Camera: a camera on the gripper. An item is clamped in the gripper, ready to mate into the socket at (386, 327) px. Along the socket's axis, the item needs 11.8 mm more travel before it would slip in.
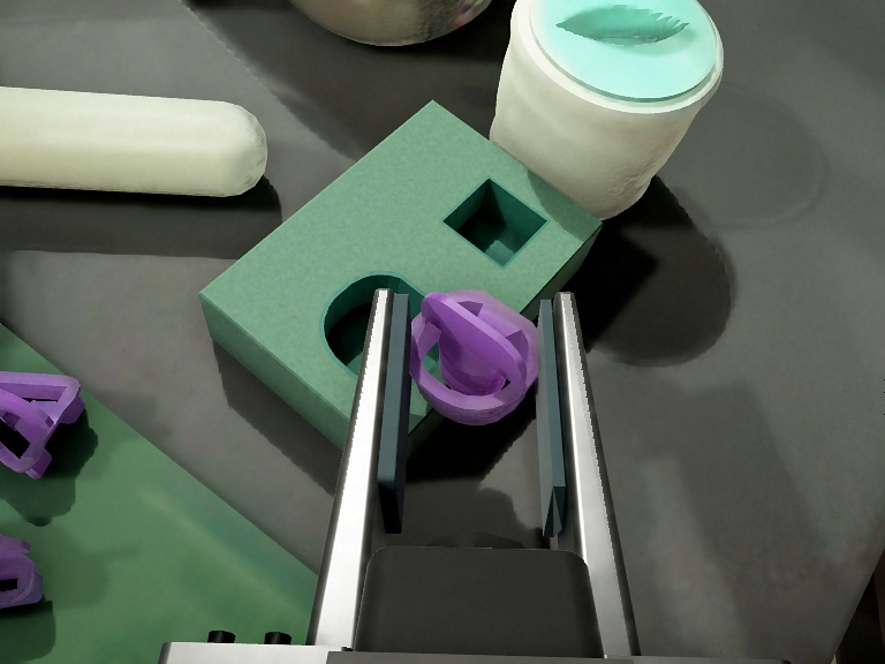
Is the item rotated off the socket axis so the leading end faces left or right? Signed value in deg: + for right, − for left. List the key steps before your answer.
Leading end at [472, 372]
20 mm back along its center line: [473, 325]
If it were straight, that would be at [488, 332]
The difference has a component of 15.9 px left
At about 4.96 px/mm, that's 15.9 / 4.96 = 3.2 mm
Its top leans asin(3.2 / 20) = 9° that way, so its leading end points right
Answer: 9
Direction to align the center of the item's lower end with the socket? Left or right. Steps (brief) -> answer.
Leading end at [472, 372], socket at [386, 327]
Gap along the axis ≈ 11.8 mm
Pushed straight in, it lands at [464, 393]
Its miss has a component of 91.5 px right
Scale that way ≈ 4.17 px/mm
Offset = 91.5 / 4.17 = 21.9 mm
Answer: Left
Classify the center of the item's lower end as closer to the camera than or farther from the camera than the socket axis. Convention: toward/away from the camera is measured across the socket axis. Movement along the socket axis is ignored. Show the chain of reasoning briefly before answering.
Leading end at [472, 372], socket at [386, 327]
Gap along the axis ≈ 11.8 mm
Pushed straight in, it lands at [464, 393]
Its miss has a component of 43.0 px closer to the camera
Scale that way ≈ 3.75 px/mm
Offset = 43.0 / 3.75 = 11.5 mm
Answer: Closer
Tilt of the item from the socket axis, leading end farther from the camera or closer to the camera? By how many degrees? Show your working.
If it were straight, the item would be seen about 26° from end-on
It's seen about 28° from end-on
Its top leans 28 - 26 = 2° farther from the camera, so its leading end points closer to the camera
Answer: Closer, 2°
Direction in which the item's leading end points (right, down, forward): [0.02, 0.52, 0.86]
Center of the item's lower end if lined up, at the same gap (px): [390, 304]
